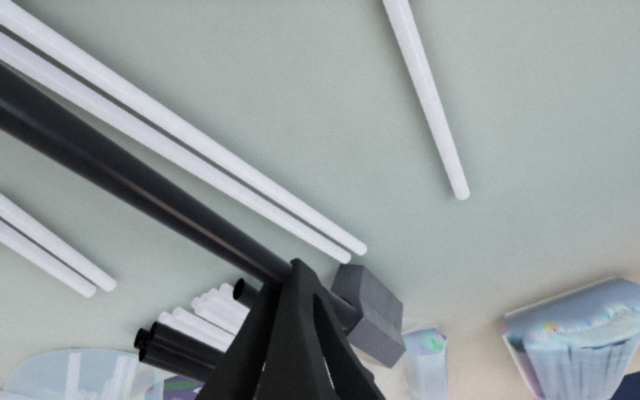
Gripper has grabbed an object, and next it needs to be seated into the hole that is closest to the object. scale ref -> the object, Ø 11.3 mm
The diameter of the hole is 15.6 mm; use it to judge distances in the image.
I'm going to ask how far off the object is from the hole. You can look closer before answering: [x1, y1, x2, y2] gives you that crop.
[300, 270, 400, 370]
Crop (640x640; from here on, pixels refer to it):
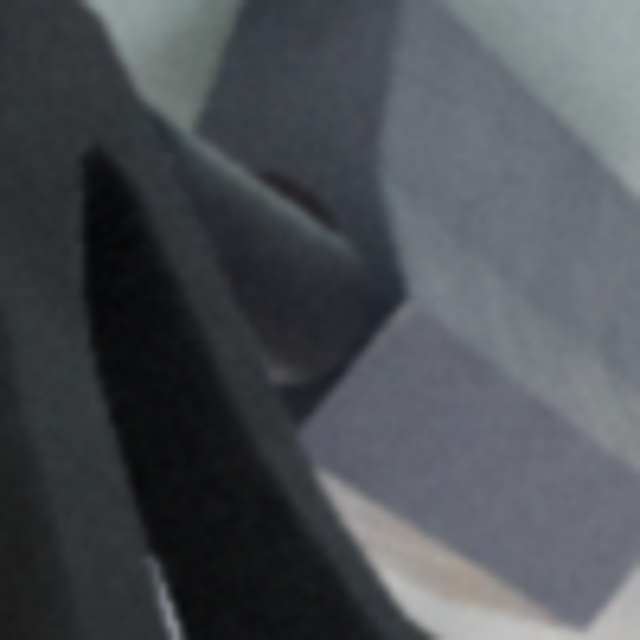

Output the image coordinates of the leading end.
(300,305)

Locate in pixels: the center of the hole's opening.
(248,273)

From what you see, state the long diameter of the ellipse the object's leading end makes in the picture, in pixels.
156

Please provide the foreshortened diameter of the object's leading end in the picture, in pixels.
130

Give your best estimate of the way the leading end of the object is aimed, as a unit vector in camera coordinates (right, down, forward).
[0.51, 0.51, 0.69]

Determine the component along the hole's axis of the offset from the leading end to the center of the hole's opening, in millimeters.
1.2

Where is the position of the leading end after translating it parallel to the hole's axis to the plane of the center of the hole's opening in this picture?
(307,310)

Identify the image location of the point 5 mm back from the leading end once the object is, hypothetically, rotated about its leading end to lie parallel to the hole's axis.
(269,283)

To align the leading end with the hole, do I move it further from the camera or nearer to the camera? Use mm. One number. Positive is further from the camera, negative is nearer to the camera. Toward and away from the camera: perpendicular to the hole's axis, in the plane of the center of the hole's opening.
6.1

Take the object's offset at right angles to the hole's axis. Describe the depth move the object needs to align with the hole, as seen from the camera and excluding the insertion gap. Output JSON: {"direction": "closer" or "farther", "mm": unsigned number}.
{"direction": "farther", "mm": 6.1}

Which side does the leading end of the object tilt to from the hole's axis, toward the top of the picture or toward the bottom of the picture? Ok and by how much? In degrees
2° up

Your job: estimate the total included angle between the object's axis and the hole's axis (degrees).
2
